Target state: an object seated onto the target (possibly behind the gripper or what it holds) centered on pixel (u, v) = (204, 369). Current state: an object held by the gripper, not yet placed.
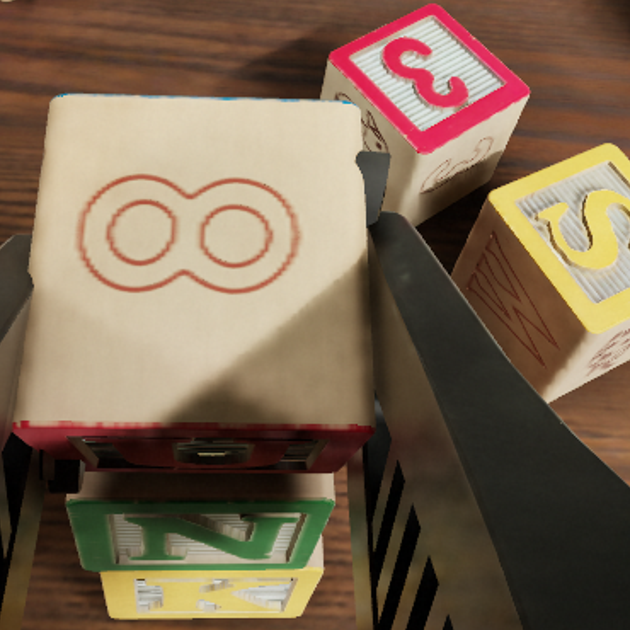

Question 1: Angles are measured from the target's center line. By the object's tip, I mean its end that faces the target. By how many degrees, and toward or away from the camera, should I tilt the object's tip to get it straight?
12 degrees, toward the camera.
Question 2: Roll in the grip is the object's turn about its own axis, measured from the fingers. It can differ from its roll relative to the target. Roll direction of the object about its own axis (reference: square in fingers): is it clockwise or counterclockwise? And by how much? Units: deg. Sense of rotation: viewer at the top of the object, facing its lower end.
2 deg clockwise
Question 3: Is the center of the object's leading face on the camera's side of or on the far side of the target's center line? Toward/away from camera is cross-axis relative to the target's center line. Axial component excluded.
far side
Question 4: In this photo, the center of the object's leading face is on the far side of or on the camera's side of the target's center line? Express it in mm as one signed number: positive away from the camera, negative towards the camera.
+2
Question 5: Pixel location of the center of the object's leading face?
[204, 332]
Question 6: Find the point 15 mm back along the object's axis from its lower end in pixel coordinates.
[202, 295]
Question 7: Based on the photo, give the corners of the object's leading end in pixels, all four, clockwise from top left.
[87, 207], [329, 212], [336, 474], [60, 472]
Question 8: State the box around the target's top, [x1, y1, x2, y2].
[64, 254, 337, 504]
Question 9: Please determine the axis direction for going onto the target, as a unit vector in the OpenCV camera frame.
[-0.09, 0.64, 0.76]
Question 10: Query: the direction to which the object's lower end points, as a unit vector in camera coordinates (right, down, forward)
[-0.05, 0.47, 0.88]
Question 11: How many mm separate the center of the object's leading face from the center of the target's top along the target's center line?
6 mm
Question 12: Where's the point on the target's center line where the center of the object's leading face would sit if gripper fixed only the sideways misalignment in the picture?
[206, 347]
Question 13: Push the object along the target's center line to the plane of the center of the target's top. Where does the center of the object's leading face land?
[202, 355]
